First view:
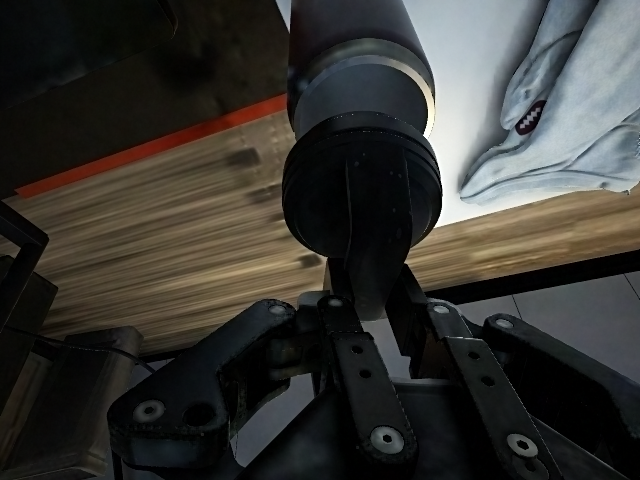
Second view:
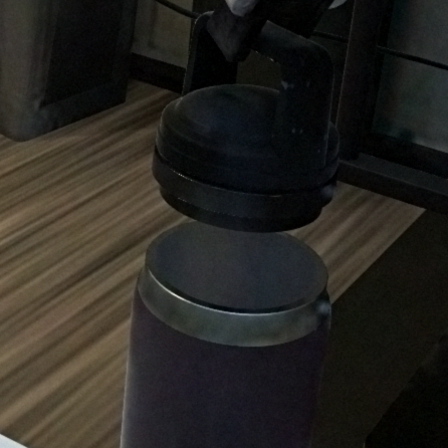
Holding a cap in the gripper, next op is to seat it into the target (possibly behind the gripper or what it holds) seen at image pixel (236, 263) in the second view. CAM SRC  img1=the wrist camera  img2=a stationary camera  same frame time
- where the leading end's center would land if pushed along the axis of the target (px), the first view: [354, 137]
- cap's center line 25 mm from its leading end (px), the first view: [361, 203]
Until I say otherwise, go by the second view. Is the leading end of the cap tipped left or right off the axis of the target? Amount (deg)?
1° left
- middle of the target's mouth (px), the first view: [363, 125]
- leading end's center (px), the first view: [358, 169]
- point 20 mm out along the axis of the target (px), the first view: [367, 147]
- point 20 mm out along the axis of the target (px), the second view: [241, 221]
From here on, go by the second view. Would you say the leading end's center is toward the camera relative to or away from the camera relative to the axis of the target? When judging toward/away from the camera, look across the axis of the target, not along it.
away
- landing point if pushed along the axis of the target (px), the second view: [233, 252]
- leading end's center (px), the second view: [240, 194]
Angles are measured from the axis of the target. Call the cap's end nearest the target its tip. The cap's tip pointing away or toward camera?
toward
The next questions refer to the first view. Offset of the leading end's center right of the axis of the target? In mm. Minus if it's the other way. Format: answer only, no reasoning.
-6.2
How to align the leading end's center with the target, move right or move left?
right
